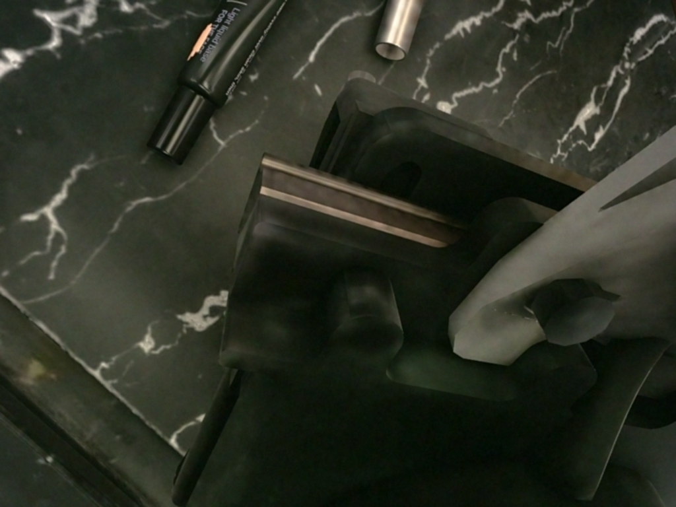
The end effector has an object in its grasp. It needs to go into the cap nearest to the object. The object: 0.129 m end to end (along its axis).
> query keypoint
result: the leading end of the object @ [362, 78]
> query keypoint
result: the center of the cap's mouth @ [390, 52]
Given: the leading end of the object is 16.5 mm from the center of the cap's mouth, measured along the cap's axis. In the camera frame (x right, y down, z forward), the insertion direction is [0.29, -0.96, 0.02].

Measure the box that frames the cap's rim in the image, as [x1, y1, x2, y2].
[375, 43, 404, 59]

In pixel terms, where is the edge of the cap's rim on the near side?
[392, 45]

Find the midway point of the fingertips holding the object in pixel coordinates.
[320, 262]

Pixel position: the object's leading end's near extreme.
[363, 71]

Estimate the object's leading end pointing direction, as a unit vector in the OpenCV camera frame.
[0.23, -0.96, 0.13]

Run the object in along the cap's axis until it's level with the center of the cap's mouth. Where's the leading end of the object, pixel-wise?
[374, 37]

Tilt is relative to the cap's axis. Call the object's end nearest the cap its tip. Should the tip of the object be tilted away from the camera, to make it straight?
No

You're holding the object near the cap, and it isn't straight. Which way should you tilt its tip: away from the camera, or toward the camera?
toward

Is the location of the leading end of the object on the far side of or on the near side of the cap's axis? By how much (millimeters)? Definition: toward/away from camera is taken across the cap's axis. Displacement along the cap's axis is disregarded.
Near side, 7.3 mm

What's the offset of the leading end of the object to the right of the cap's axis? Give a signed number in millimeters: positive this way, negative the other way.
-7.4

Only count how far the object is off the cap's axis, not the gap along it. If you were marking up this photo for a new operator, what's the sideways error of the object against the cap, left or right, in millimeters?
Left, 7.4 mm

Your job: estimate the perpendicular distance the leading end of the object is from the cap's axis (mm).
10.4 mm
